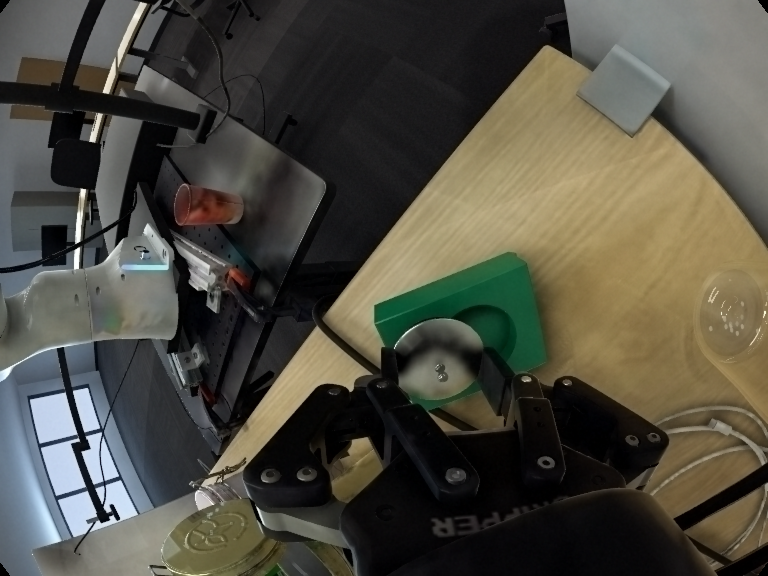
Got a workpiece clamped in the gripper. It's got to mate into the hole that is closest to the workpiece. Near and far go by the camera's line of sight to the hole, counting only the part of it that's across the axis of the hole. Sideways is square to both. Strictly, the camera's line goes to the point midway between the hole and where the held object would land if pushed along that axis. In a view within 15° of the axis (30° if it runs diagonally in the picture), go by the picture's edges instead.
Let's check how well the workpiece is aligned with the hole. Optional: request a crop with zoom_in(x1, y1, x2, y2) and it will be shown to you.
zoom_in(180, 180, 520, 520)
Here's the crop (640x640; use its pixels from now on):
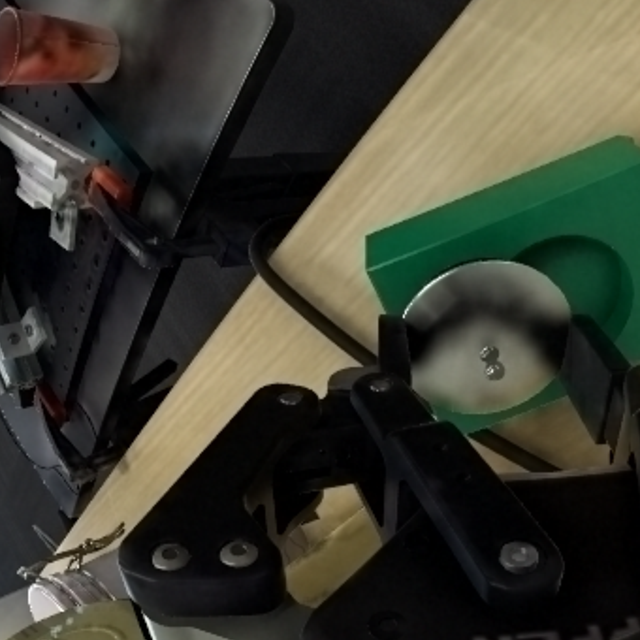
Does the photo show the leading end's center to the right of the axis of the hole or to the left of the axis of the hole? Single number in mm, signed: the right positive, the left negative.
-25.2
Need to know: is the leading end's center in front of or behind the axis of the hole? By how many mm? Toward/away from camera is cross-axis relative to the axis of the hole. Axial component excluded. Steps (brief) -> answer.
Leading end at [481, 329], hole at [560, 308]
Gap along the axis ≈ 24.5 mm
Pushed straight in, it lands at [469, 291]
Its miss has a component of 55.9 px toward the viewer
Scale that way ≈ 2.56 px/mm
Offset = 55.9 / 2.56 = 21.8 mm
=> In front, 21.8 mm
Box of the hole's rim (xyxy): [483, 235, 633, 374]
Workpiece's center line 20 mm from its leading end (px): [493, 367]
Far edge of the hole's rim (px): [584, 365]
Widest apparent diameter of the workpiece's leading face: 157 px
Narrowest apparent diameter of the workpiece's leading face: 132 px
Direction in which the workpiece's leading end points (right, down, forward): [-0.02, -0.32, 0.95]
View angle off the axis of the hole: 34°
